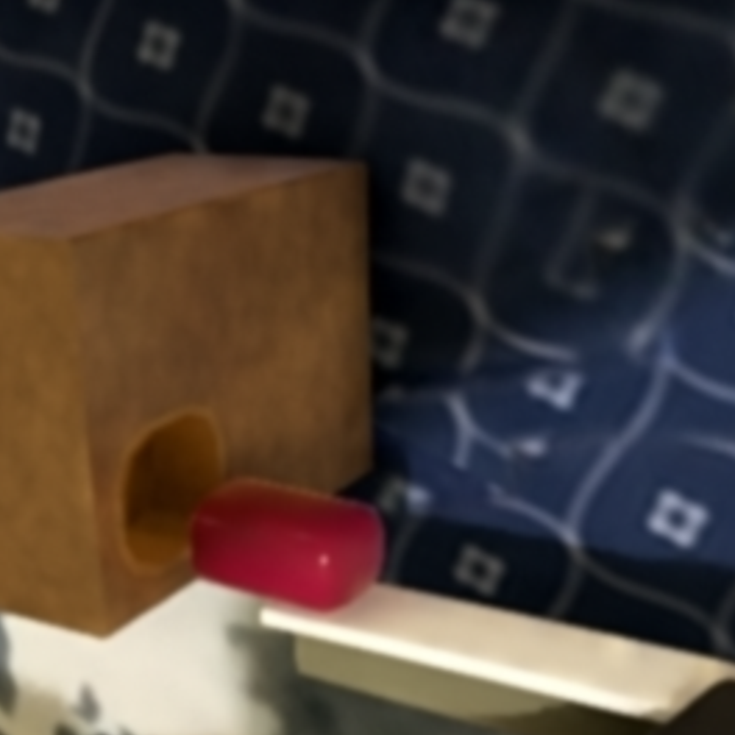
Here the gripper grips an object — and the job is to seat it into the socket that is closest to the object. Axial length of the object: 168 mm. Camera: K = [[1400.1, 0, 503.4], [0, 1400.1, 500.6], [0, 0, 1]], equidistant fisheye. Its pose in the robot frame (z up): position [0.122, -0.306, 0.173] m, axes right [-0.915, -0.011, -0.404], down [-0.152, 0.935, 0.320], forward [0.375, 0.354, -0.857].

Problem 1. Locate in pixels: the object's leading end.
(215, 525)
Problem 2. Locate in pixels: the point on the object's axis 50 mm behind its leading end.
(607, 627)
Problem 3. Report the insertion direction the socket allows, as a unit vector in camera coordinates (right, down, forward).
[-0.91, -0.15, 0.37]
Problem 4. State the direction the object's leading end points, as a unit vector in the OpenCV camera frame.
[-0.91, -0.21, 0.36]
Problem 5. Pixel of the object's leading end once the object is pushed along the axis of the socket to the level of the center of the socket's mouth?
(188, 520)
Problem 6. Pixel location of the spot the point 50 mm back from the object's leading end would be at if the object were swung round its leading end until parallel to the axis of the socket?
(610, 601)
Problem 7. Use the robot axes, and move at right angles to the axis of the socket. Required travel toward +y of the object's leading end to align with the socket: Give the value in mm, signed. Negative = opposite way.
-4.8
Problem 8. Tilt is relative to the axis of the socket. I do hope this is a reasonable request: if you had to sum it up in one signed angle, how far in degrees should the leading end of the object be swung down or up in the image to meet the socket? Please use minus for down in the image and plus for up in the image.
-3.2°
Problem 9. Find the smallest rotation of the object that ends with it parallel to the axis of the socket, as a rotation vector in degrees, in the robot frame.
[0, -1, 3]
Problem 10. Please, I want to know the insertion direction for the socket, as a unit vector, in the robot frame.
[1.00, 0.00, 0.00]
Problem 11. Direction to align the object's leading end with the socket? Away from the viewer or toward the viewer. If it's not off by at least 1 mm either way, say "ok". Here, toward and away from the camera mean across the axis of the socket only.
toward
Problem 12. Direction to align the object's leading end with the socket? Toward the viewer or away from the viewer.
toward
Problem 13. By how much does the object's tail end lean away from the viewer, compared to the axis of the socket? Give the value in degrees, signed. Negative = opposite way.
0.9
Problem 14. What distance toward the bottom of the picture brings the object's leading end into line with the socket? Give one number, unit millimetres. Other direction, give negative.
-3.2
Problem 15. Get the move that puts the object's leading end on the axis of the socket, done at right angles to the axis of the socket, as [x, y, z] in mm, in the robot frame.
[0.0, -4.8, 2.5]
